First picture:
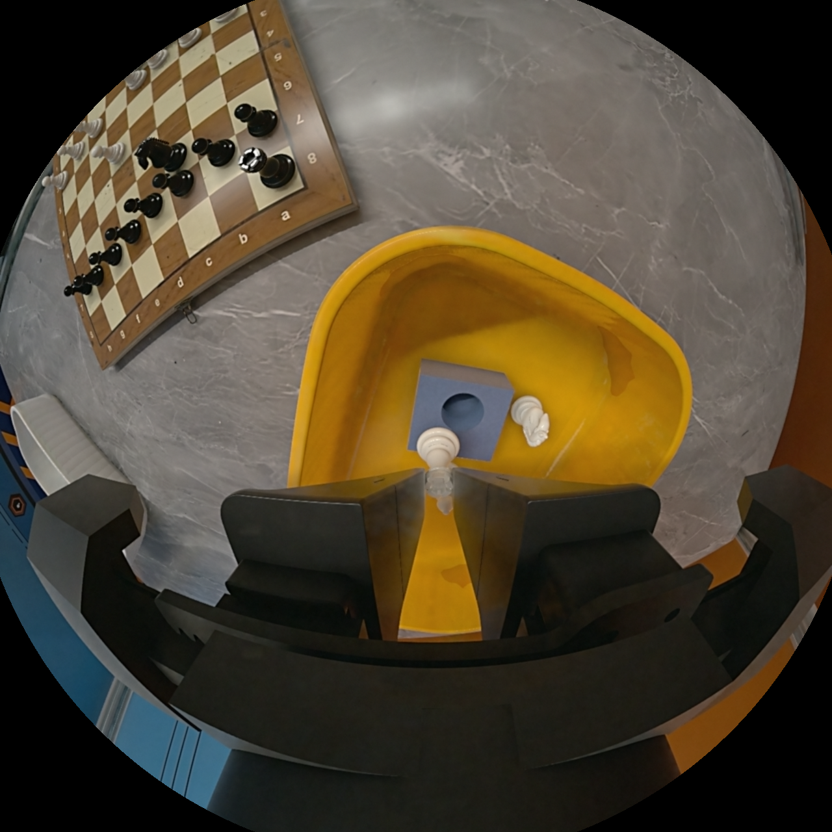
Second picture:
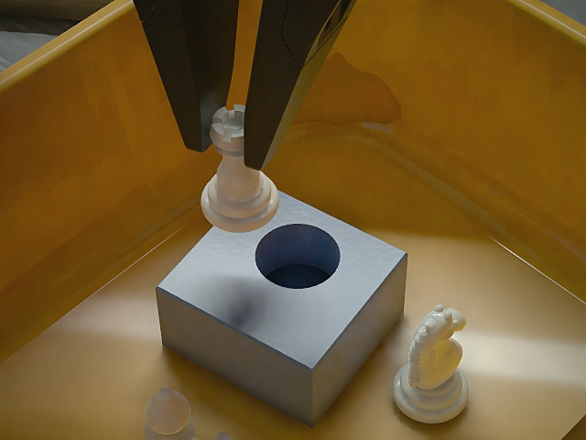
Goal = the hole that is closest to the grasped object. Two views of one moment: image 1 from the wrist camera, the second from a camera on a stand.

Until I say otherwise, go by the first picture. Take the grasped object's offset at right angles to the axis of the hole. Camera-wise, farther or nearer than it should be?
Farther
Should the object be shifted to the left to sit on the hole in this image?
No
